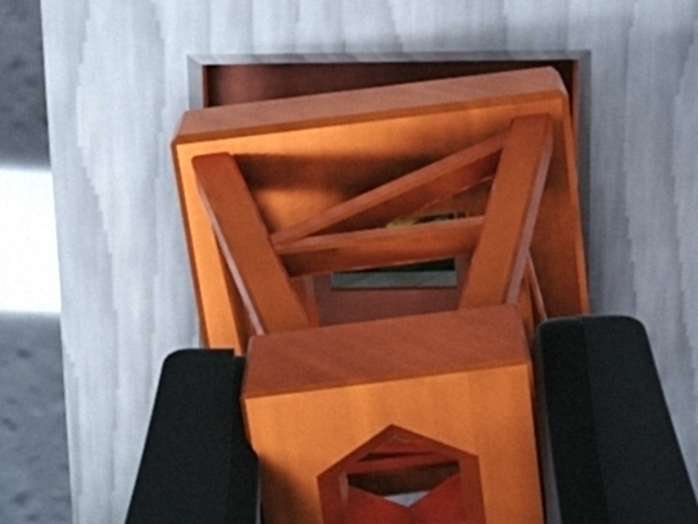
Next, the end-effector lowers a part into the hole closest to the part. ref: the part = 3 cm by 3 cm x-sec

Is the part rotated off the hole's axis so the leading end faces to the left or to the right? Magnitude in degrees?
1° left
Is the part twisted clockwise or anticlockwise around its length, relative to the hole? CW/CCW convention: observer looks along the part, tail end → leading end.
Anticlockwise
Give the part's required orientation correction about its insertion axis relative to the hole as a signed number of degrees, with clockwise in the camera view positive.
6°
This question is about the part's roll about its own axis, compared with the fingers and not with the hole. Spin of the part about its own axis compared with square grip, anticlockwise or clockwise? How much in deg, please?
7° anticlockwise
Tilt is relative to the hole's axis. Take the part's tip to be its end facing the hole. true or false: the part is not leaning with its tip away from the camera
true
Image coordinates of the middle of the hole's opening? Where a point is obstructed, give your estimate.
[393, 245]
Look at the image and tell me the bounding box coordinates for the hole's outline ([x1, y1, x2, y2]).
[192, 55, 585, 428]
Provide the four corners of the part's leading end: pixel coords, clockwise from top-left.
[178, 108], [556, 63], [590, 407], [234, 452]
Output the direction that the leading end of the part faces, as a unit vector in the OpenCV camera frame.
[-0.06, -0.29, 0.95]
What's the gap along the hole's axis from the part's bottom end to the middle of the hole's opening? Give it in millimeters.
5 mm
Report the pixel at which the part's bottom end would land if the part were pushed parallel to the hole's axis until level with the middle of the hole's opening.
[391, 247]
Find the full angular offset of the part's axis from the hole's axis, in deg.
4
